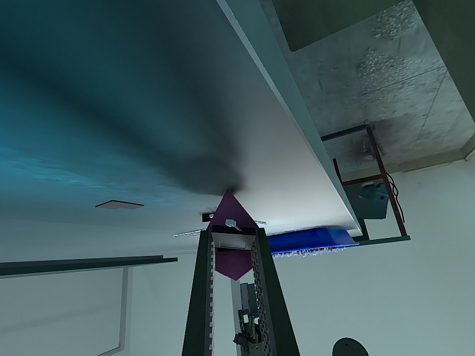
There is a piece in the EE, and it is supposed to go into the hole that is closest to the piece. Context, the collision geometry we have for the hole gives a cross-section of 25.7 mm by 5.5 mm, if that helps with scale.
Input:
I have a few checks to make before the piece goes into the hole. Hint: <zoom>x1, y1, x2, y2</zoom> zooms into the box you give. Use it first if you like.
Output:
<zoom>190, 200, 290, 300</zoom>
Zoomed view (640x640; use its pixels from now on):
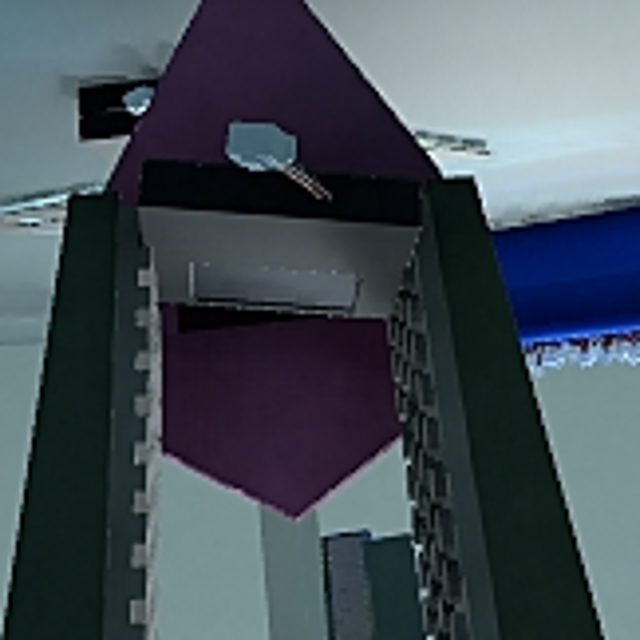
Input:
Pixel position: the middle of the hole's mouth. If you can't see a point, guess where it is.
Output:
[275, 295]
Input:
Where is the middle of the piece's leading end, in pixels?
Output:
[273, 288]
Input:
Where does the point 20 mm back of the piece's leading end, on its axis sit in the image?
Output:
[278, 228]
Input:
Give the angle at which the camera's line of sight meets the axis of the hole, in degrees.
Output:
5
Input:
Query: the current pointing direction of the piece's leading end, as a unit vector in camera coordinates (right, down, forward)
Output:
[-0.04, 0.52, 0.85]
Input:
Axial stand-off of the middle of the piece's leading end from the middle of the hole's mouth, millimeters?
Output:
Hard to tell when looking along the axis: roughly 0 to 10 mm. A side view would settle it.
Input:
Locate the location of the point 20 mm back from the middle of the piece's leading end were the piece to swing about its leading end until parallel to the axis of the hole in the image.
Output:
[255, 277]
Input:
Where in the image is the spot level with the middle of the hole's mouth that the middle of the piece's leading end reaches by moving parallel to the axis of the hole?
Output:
[278, 292]
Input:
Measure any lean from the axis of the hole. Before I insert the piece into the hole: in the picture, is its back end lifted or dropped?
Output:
Lifted
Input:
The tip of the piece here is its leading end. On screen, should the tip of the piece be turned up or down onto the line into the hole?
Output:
up
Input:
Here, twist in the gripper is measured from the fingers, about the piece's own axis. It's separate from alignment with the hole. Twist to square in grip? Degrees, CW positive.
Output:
-7°
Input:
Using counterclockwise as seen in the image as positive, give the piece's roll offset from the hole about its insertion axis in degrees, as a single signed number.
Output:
-10
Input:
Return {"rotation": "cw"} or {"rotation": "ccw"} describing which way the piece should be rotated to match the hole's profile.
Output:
{"rotation": "ccw"}
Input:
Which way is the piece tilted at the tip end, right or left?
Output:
Left
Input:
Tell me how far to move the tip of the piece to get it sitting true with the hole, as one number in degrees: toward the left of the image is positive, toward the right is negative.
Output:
-6°
